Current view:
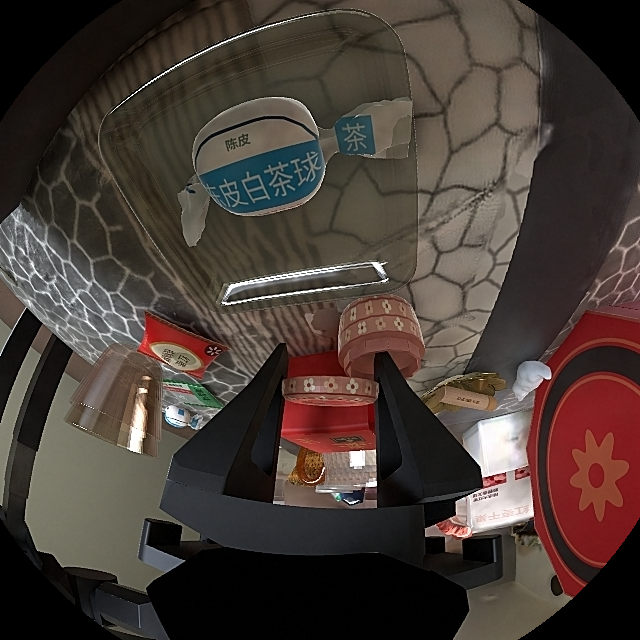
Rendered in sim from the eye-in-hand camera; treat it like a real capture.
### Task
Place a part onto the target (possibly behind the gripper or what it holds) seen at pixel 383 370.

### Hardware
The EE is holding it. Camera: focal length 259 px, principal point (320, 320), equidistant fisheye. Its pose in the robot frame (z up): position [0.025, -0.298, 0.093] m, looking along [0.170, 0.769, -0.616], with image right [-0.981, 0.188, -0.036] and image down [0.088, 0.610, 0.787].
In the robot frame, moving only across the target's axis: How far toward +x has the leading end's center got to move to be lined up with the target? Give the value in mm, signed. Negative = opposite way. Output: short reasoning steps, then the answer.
Move to the right ≈ 26.1 mm, along [-1.00, 0.05, 0.00]
Move further from the camera ≈ 5.0 mm, along [0.05, 1.00, 0.00]
x: 26.1 × -1.0 + 5.0 × 0.05 = -25.8 mm
Answer: -25.8

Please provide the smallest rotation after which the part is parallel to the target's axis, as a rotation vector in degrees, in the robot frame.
[15, -3, 0]

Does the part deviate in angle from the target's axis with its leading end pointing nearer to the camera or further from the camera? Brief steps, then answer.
Leading end at (330, 384)
10 mm back along its center line: (329, 405)
If it were straight, that would be at (329, 404)
The difference has a component of 1.9 px further from the camera
At about 0.74 px/mm, that's 1.9 / 0.74 = 2.6 mm
Its rear end leans asin(2.6 / 10) = 15° that way, so its leading end points nearer to the camera
Answer: Nearer

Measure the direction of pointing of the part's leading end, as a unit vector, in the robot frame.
[-0.06, -0.25, -0.97]

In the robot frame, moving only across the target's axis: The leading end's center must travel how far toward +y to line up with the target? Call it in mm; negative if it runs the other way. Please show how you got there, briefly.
Move to the right ≈ 26.1 mm, along [-1.00, 0.05, 0.00]
Move further from the camera ≈ 5.0 mm, along [0.05, 1.00, 0.00]
y: 26.1 × 0.05 + 5.0 × 1.0 = 6.3 mm
Answer: 6.3

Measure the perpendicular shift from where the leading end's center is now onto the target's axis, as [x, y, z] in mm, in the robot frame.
[-25.8, 6.2, 0.0]

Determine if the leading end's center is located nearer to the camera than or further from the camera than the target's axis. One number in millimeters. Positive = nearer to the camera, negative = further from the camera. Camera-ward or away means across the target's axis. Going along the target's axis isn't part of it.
5.0

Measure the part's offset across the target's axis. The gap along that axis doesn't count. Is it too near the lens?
Yes

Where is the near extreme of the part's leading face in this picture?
(323, 375)

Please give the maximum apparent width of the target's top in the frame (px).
77 px

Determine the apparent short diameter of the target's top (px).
35 px

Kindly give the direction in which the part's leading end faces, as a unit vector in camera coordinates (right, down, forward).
[0.04, -0.92, 0.39]

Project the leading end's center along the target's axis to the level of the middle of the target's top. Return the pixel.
(330, 368)

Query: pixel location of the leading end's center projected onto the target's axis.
(384, 386)

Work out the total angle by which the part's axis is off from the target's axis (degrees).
15 deg
